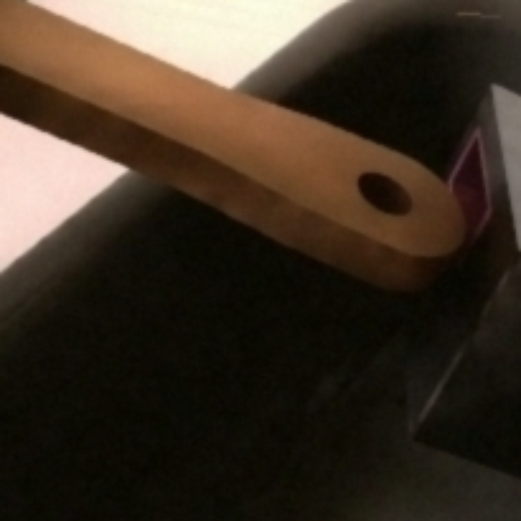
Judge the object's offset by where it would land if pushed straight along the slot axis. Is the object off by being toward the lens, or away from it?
Toward the lens, 8 mm.
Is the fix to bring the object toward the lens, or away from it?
Away from the lens, 8 mm.
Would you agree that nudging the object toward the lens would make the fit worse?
Yes
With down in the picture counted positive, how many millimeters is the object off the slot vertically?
8 mm
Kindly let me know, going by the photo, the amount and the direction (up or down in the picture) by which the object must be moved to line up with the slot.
Up, 8 mm
